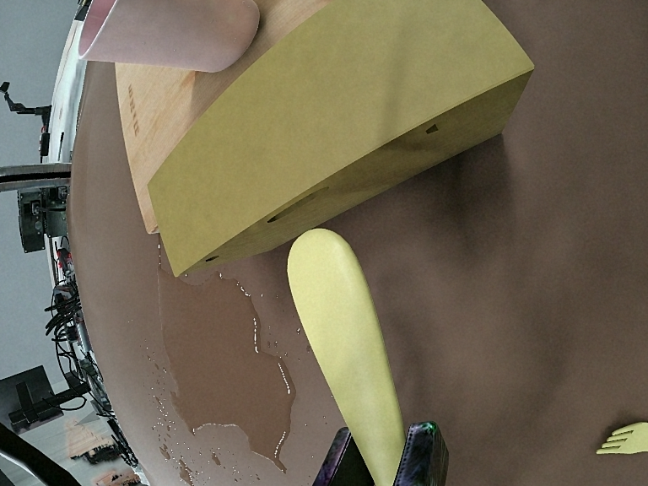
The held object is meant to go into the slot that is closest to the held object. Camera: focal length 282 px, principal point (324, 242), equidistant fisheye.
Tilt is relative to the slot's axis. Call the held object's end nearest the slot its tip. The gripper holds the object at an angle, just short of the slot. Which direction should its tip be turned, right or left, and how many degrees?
Left, 5 degrees
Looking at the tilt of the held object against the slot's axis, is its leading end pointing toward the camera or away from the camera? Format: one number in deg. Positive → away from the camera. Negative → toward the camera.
+8
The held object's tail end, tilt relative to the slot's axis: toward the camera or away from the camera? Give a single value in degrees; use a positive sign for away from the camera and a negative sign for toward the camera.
-8
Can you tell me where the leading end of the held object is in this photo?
(307, 231)
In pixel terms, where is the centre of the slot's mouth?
(296, 205)
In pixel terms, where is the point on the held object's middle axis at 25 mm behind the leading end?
(336, 318)
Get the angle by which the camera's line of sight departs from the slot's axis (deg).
78
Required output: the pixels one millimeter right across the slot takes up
3.4
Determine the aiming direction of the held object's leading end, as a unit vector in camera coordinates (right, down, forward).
[-0.31, -0.93, 0.20]
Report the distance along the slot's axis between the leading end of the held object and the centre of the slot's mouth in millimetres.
8.6 mm
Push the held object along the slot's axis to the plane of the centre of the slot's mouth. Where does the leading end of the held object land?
(295, 203)
